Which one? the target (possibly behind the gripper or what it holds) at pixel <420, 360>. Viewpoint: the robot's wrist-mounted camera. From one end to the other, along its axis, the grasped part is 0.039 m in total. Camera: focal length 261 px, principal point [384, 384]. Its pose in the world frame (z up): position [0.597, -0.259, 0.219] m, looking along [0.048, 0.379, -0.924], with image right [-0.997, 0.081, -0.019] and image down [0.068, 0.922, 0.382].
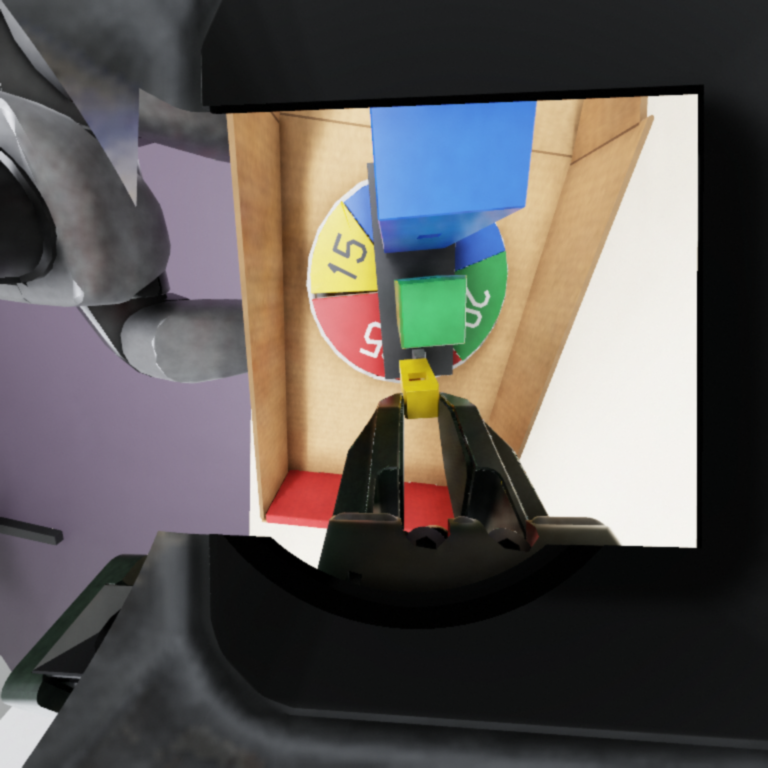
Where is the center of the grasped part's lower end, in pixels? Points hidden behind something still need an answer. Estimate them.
[413, 371]
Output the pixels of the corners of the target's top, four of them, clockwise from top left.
[414, 355], [425, 355], [425, 365], [415, 366]
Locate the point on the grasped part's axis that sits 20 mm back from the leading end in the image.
[417, 386]
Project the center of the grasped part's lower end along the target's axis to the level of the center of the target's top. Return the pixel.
[412, 369]
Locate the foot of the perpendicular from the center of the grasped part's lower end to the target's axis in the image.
[421, 362]
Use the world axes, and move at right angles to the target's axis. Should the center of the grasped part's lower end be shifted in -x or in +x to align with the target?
-x
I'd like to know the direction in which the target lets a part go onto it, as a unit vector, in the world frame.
[0.00, 0.00, -1.00]
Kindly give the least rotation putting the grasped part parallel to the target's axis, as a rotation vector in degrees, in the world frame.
[0, 0, 0]
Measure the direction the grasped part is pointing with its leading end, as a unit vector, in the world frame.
[0.01, 0.01, -1.00]
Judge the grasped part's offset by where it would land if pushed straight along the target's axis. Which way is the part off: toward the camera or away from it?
Away from the camera, 4 mm.
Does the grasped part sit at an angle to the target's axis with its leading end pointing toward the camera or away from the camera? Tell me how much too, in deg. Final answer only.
0 degrees
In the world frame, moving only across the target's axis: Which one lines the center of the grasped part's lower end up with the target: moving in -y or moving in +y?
-y
